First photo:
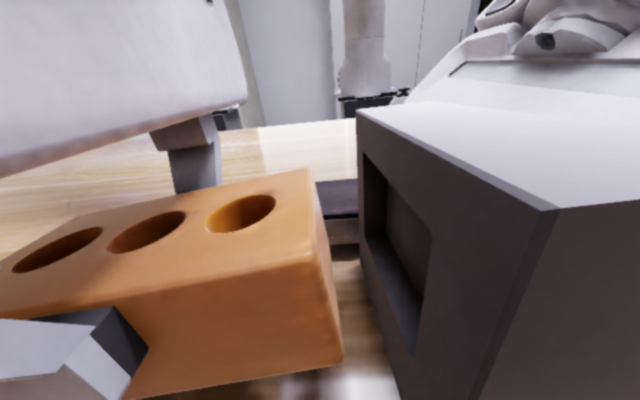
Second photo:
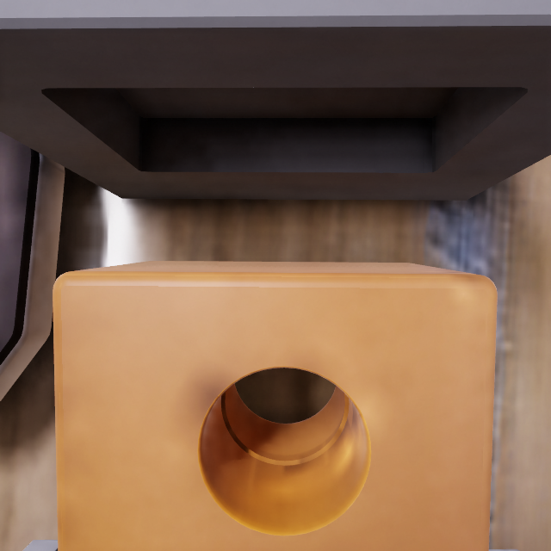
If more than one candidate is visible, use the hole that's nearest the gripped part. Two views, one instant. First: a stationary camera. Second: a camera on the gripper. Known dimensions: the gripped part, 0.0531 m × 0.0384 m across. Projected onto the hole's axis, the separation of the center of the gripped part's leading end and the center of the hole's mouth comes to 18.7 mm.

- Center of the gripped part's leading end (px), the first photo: (325, 245)
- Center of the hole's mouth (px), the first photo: (382, 235)
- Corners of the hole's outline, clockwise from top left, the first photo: (362, 150), (433, 233), (413, 365), (364, 235)
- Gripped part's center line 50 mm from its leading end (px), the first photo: (181, 273)
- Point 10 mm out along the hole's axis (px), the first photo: (351, 238)
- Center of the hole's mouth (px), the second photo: (283, 140)
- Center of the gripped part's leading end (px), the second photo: (276, 266)
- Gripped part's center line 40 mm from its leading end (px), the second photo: (274, 519)
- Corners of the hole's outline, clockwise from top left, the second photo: (35, 88), (533, 87), (433, 172), (140, 171)
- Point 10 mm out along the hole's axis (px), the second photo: (283, 207)
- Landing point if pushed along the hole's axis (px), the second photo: (277, 145)
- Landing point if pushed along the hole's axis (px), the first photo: (381, 239)
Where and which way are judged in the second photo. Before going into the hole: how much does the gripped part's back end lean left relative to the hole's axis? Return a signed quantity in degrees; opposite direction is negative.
0
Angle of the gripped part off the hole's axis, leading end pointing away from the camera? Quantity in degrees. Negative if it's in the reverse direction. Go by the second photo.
-6
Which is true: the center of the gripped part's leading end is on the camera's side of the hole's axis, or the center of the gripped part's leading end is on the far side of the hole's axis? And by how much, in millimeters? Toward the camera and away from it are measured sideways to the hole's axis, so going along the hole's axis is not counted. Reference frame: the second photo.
Far side, 2.2 mm
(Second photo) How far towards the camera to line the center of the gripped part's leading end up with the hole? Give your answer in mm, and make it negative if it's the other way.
+2.2
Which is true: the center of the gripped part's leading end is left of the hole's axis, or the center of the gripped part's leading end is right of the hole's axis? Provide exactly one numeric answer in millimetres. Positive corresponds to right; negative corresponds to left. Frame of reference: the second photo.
-0.9
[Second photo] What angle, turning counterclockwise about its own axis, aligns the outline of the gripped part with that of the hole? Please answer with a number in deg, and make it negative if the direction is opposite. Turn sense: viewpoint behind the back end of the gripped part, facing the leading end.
+1
